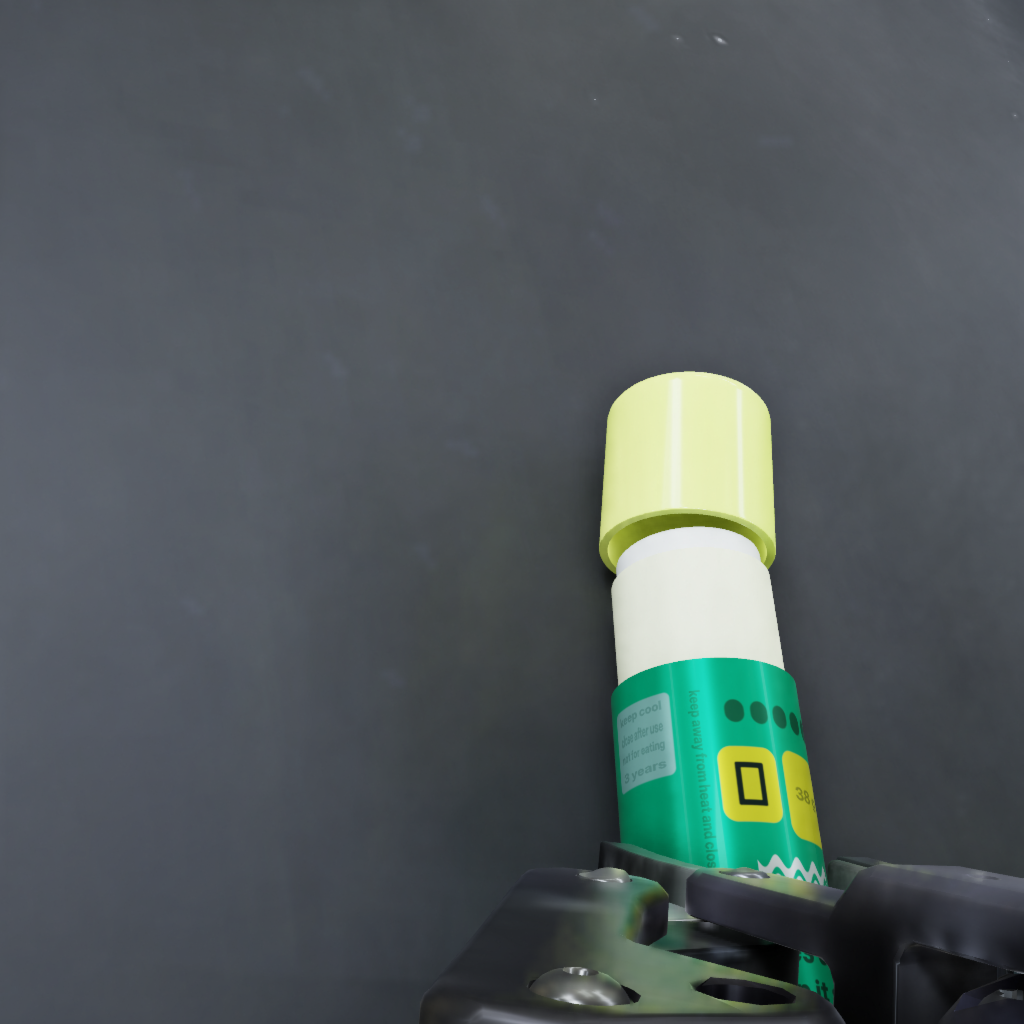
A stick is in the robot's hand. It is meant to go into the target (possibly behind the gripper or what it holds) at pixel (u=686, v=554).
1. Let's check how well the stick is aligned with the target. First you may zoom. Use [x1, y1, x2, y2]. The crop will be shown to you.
[460, 460, 960, 960]
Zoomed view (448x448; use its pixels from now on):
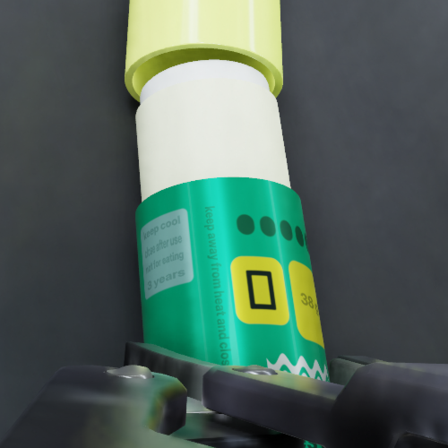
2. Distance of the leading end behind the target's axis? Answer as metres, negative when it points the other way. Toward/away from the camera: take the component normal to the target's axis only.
-0.0009
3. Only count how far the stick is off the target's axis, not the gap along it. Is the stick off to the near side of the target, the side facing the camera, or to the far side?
near
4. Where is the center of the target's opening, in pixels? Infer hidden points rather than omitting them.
[202, 84]
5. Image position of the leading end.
[203, 90]
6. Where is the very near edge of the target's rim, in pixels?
[203, 47]
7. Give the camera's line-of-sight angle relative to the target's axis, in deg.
61
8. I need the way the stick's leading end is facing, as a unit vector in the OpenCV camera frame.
[-0.02, -0.85, 0.53]
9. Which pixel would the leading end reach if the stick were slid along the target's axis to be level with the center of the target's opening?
[203, 81]
